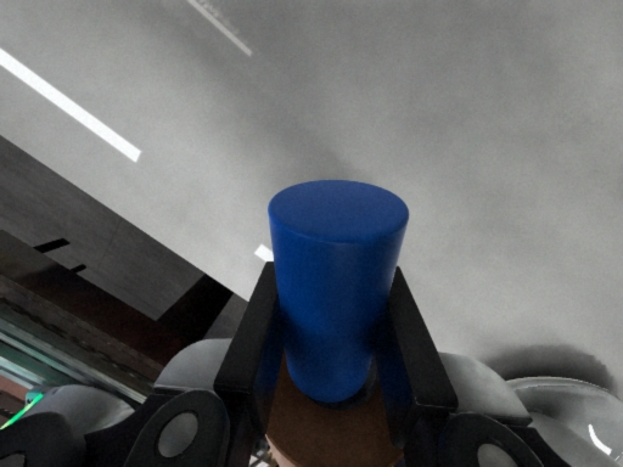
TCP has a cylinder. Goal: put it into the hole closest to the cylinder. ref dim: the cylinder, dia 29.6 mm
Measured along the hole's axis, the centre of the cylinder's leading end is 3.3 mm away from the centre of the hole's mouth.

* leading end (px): (327, 355)
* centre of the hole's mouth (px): (335, 356)
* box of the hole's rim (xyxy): [294, 319, 377, 405]
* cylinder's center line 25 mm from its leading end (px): (330, 309)
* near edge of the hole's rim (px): (330, 404)
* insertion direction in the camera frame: [-0.01, 0.81, 0.58]
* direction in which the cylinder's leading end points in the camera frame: [0.01, 0.84, 0.53]
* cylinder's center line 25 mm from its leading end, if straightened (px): (331, 313)
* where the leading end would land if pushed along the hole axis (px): (327, 359)
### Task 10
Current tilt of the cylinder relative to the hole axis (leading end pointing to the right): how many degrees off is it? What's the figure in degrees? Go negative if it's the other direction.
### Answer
1
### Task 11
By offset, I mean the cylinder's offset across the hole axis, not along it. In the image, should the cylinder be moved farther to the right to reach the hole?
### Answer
Yes
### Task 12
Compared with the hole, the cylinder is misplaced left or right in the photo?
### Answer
Left
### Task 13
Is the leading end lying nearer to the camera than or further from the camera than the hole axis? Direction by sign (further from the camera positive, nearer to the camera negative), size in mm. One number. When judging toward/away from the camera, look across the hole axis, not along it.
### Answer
-1.8
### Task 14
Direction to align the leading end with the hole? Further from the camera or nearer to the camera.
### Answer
further
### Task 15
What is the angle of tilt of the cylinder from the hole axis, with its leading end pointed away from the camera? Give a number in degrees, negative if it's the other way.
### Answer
-3
